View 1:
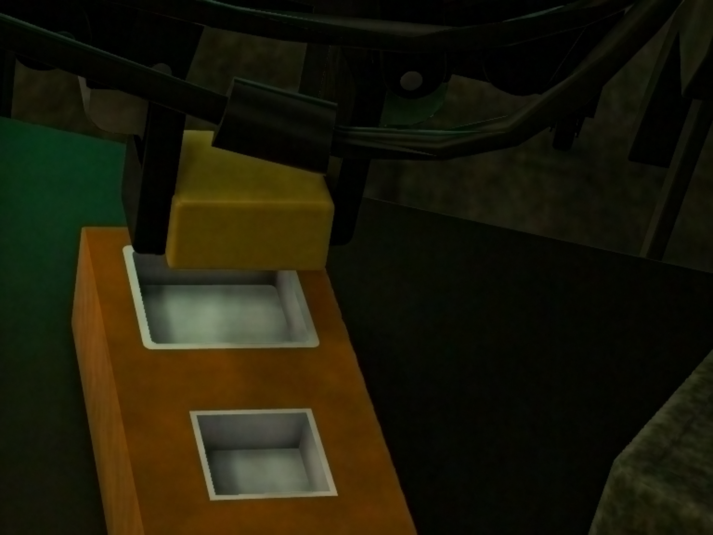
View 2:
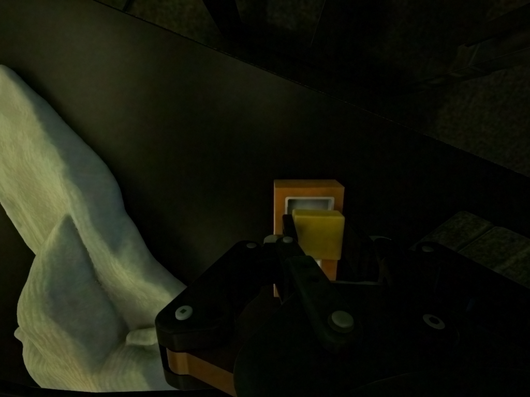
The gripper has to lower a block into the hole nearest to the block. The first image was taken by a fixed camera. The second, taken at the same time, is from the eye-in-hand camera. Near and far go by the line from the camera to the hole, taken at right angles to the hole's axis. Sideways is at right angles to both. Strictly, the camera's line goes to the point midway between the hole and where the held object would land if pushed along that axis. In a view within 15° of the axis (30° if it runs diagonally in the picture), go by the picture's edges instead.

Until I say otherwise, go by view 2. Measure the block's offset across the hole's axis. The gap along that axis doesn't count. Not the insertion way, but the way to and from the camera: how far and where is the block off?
1.8 mm too far from the camera
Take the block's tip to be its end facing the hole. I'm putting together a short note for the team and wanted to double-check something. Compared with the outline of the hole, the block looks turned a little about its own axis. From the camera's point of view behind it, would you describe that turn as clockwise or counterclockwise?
Clockwise
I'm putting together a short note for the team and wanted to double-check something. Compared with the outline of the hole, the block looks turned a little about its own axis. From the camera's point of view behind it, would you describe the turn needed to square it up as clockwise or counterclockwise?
Counterclockwise
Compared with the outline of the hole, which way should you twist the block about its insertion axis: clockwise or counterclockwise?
Twist it counterclockwise.
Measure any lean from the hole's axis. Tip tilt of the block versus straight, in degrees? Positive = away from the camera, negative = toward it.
+4.2°
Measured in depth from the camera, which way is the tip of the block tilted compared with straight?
Away from the camera
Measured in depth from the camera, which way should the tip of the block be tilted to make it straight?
Toward the camera
